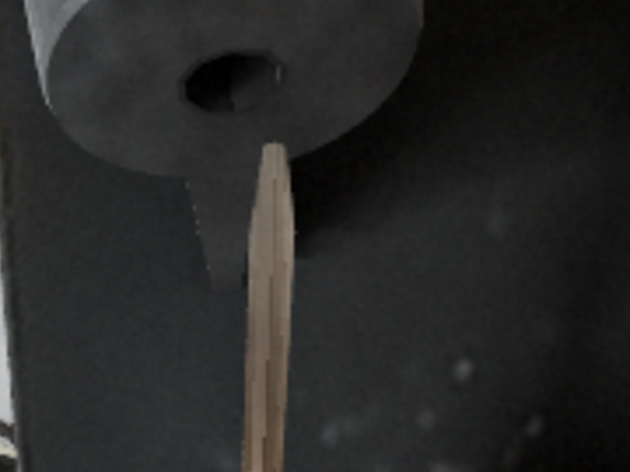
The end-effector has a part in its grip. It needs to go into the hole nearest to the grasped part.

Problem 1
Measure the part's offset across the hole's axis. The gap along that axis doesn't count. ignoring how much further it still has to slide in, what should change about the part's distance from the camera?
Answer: make it closer

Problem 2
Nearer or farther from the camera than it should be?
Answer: farther

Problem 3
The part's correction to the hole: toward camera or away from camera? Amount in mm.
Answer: Toward camera, 1.7 mm.

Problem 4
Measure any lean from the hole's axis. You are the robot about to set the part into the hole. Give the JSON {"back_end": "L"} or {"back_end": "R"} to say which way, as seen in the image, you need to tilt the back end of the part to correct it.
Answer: {"back_end": "R"}

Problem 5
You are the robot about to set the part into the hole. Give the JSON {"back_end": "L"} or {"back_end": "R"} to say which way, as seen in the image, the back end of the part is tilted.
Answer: {"back_end": "L"}

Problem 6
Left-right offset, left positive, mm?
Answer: -3.1 mm

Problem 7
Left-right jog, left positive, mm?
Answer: 3.1 mm
